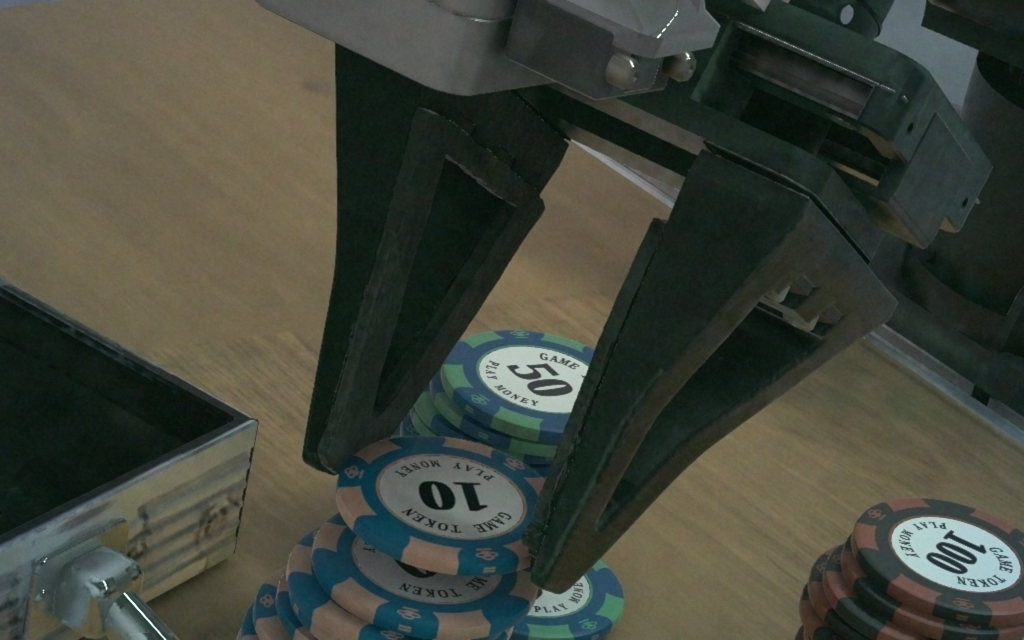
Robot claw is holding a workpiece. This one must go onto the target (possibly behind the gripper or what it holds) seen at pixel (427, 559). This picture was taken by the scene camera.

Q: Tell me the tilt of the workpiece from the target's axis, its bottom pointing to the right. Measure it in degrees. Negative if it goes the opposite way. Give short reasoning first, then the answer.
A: Bottom at (448, 511)
10 mm back along its center line: (458, 463)
If it were straight, that would be at (459, 462)
The difference has a component of 0.7 px to the left
At about 5.83 px/mm, that's 0.7 / 5.83 = 0.1 mm
Its rear end leans asin(0.1 / 10) = 1° that way, so its bottom points to the right
Answer: 1
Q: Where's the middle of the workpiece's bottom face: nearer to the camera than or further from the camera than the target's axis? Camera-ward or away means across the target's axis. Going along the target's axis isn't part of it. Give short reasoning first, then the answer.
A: Bottom at (448, 511), target at (427, 559)
Gap along the axis ≈ 8.3 mm
Pushed straight on, it lands at (439, 551)
Its miss has a component of 10.7 px further from the camera
Scale that way ≈ 3.06 px/mm
Offset = 10.7 / 3.06 = 3.5 mm
Answer: further
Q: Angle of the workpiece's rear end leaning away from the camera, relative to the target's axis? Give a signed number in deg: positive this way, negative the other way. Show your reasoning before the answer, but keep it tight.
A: Bottom at (448, 511)
10 mm back along its center line: (458, 463)
If it were straight, that would be at (459, 462)
The difference has a component of 0.7 px nearer to the camera
At about 2.94 px/mm, that's 0.7 / 2.94 = 0.2 mm
Its rear end leans asin(0.2 / 10) = 1° that way, so its bottom points further from the camera
Answer: -1
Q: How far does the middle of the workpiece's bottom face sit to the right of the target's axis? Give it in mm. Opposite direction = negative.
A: 1.7
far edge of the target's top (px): (440, 501)
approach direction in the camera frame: [-0.20, 0.87, 0.46]
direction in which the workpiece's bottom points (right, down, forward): [-0.18, 0.86, 0.48]
